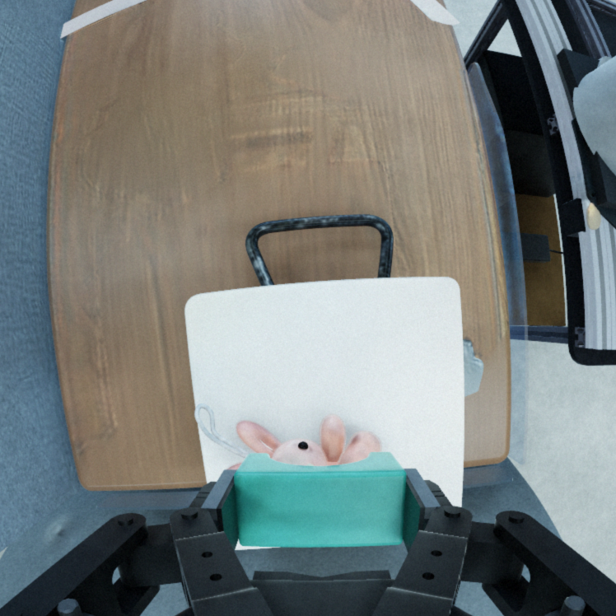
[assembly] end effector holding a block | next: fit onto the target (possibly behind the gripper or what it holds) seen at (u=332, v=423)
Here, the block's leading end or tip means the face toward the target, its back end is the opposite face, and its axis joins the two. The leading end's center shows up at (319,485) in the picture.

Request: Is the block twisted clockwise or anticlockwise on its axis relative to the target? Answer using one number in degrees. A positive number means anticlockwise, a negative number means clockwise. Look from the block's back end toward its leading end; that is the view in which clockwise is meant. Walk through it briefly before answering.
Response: Across its leading end, its midline runs from (249,485) to (390,483)
Matched to the target, that would run from (249,490) to (390,479)
So it's rolled about 4° clockwise
Final answer: -4
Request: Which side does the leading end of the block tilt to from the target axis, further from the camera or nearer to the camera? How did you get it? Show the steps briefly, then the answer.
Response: If it were straight, the block would be seen about 22° from end-on
It's seen about 19° from end-on
Its back end leans 22 - 19 = 3° nearer to the camera, so its leading end points further from the camera
Final answer: Further
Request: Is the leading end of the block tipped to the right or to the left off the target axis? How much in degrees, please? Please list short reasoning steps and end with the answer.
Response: Leading end at (319,485)
30 mm back along its center line: (320,512)
If it were straight, that would be at (320,517)
The difference has a component of 0.6 px to the right
At about 2.88 px/mm, that's 0.6 / 2.88 = 0.2 mm
Its back end leans asin(0.2 / 30) = 0° that way
Final answer: 0 degrees
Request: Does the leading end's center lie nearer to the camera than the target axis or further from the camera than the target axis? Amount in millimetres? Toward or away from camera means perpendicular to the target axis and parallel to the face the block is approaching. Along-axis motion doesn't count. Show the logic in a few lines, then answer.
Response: Leading end at (319,485), target at (332,423)
Gap along the axis ≈ 51.9 mm
Pushed straight on, it lands at (318,449)
Its miss has a component of 24.8 px further from the camera
Scale that way ≈ 1.79 px/mm
Offset = 24.8 / 1.79 = 13.9 mm
Final answer: Further, 13.9 mm
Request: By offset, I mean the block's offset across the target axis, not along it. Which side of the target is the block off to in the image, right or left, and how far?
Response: Left, 8.8 mm
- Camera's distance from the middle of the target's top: 21.3 cm
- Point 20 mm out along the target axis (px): (334,432)
